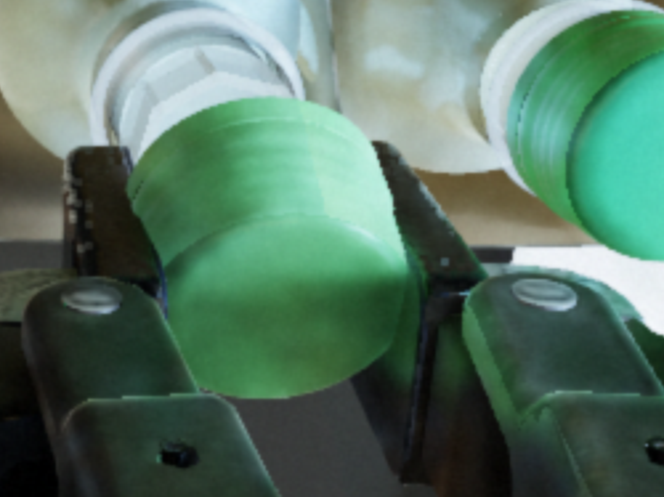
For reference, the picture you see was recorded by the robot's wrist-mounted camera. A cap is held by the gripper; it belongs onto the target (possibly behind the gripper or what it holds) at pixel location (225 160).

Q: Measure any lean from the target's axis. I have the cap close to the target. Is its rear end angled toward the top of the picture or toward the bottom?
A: Bottom
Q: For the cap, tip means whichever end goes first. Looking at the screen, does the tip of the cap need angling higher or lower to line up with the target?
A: Lower
